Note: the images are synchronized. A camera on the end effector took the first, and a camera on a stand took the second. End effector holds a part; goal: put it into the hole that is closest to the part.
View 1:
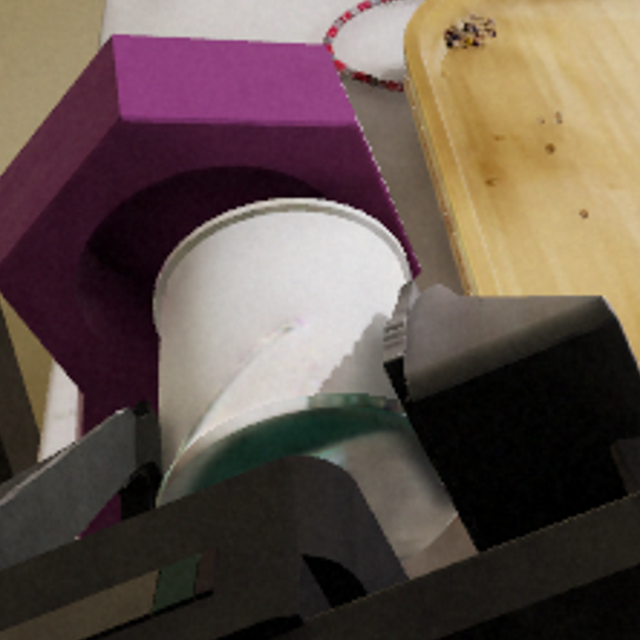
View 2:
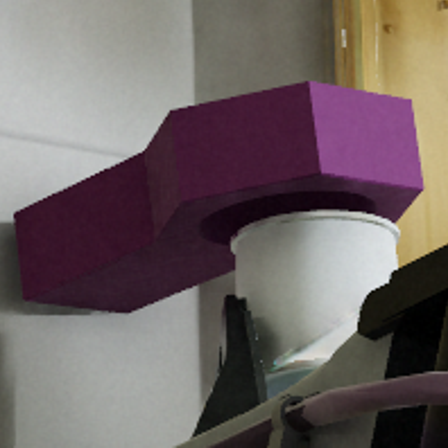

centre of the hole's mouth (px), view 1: [218, 276]
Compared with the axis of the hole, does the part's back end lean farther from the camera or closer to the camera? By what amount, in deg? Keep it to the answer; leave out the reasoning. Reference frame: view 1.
farther, 1 degree
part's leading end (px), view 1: [283, 295]
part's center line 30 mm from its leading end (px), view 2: [320, 335]
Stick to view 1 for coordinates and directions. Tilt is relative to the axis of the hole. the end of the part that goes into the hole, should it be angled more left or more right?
left
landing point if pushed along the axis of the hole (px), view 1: [280, 283]
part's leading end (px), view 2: [314, 236]
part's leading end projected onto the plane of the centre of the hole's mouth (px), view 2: [313, 225]
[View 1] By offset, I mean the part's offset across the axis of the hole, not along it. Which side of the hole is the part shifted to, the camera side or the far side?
The far side, 5.5 mm.
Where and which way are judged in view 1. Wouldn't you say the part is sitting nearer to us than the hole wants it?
No
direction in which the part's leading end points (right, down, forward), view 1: [-0.15, -0.58, 0.80]
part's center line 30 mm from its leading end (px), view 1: [302, 424]
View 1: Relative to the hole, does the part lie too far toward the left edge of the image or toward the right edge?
It lies too far toward the right edge.
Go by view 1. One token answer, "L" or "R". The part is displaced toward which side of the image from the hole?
R
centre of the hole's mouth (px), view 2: [287, 219]
